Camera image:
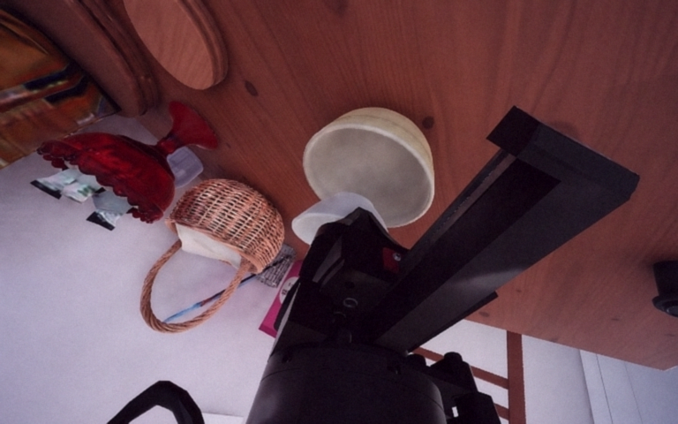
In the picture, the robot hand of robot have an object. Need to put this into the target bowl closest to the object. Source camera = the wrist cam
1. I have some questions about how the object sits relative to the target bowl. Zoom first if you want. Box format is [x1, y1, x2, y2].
[250, 110, 490, 350]
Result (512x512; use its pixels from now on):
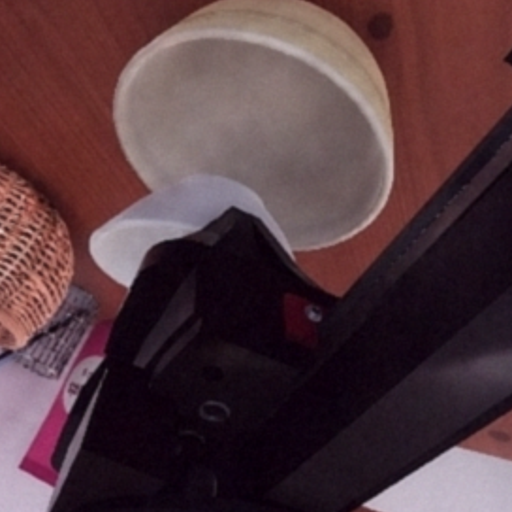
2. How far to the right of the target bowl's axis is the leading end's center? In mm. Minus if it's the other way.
-0.4
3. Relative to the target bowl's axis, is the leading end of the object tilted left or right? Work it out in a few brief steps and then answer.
Leading end at (219, 203)
10 mm back along its center line: (213, 222)
If it were straight, that would be at (210, 220)
The difference has a component of 3.3 px right
At about 2.38 px/mm, that's 3.3 / 2.38 = 1.4 mm
Its tail end leans asin(1.4 / 10) = 8° that way, so its leading end points left
=> left
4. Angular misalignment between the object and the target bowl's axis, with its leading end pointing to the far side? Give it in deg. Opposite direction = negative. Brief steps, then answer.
If it were straight, the object would be seen about 54° from end-on
It's seen about 59° from end-on
Its tail end leans 59 - 54 = 5° to the far side, so its leading end points to the near side
=> -5
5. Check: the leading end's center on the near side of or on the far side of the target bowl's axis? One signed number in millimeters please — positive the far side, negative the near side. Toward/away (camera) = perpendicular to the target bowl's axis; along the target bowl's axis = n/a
+18.1
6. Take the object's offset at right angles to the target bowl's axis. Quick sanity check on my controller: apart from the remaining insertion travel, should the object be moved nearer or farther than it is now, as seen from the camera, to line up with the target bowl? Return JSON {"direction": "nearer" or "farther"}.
{"direction": "nearer"}
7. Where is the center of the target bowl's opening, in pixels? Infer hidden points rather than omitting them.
(239, 163)
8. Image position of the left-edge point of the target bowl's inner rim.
(119, 106)
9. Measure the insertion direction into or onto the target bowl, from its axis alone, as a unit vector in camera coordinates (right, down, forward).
[0.39, -0.75, 0.54]
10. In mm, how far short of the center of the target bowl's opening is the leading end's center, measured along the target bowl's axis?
9.1 mm
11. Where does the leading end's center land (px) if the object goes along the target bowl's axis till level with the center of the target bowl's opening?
(226, 187)
